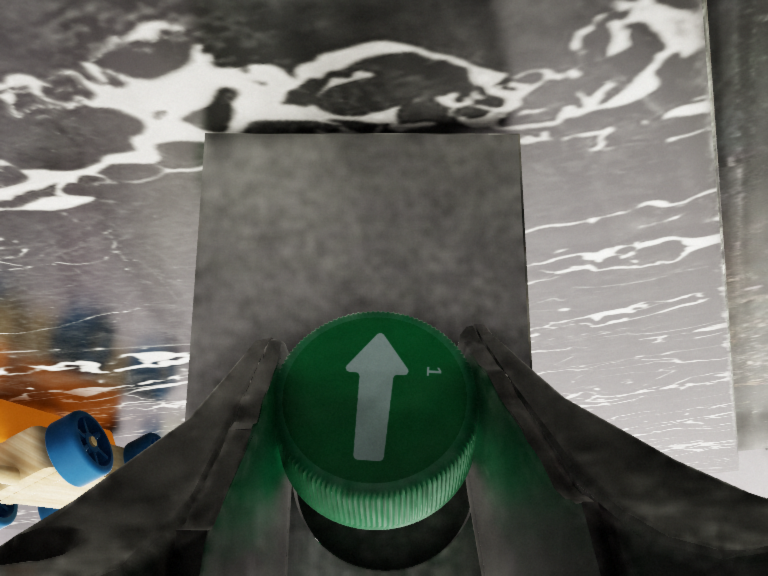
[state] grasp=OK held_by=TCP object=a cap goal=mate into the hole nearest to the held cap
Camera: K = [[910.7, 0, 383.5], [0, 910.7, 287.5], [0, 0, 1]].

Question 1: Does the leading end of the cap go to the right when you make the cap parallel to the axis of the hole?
no

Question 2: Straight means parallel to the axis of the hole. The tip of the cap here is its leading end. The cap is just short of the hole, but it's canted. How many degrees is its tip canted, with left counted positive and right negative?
-2°

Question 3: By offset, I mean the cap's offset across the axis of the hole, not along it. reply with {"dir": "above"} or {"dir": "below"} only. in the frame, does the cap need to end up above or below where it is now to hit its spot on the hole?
{"dir": "below"}

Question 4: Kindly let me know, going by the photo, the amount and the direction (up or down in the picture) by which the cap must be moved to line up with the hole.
Down, 3.0 mm

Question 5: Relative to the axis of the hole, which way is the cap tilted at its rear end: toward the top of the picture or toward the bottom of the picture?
up

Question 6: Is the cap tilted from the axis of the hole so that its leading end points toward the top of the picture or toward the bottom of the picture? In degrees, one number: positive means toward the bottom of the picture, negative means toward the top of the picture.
+15

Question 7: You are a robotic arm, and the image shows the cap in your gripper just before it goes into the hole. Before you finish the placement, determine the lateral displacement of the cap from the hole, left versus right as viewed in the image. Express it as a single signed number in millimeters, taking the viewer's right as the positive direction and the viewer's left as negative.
-1.3 mm

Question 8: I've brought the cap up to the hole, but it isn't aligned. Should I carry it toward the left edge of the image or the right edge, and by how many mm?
The right edge, 1.3 mm

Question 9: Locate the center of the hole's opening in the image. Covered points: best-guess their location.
(385, 473)

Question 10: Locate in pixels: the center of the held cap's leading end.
(377, 434)

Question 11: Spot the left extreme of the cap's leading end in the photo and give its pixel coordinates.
(279, 435)

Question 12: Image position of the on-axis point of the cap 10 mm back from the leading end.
(375, 405)

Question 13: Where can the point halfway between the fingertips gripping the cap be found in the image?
(370, 317)

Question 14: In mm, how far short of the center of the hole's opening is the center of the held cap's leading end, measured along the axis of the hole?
Hard to tell when looking along the axis: about 20 to 37 mm. A look from the side would settle it.

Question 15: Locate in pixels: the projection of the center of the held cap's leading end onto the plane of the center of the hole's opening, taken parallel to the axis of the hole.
(377, 456)

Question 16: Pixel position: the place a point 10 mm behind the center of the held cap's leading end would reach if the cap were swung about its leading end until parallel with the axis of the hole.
(377, 422)

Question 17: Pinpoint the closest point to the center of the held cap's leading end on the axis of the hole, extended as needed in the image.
(386, 454)
